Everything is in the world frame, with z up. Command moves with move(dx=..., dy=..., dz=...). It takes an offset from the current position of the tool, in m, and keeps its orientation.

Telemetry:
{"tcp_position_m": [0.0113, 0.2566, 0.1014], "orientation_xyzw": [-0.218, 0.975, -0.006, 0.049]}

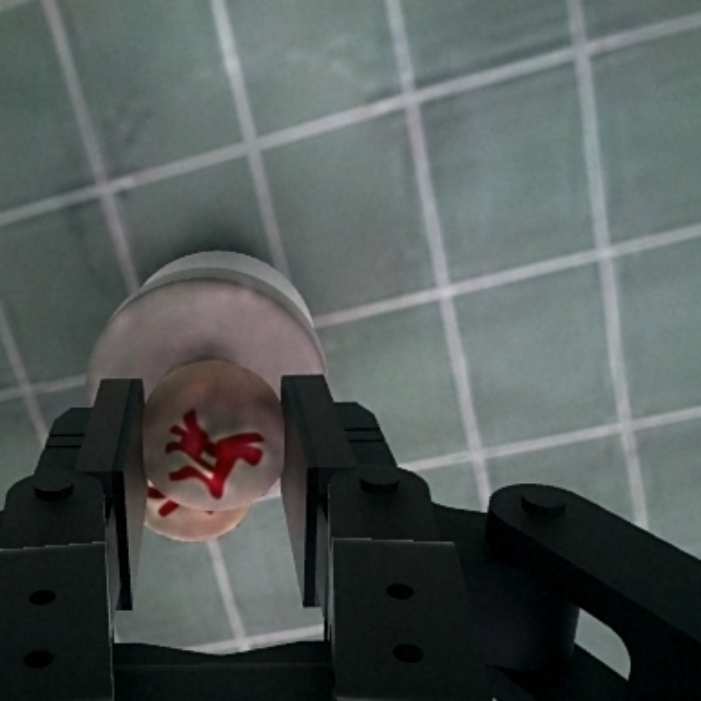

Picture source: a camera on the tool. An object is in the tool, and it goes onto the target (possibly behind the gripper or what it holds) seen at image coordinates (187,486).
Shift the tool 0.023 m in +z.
move(dx=0.0000, dy=0.0000, dz=0.0230)
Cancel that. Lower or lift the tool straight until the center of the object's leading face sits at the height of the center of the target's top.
move(dx=0.0000, dy=0.0000, dz=-0.0053)
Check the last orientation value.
[-0.218, 0.975, -0.006, 0.049]
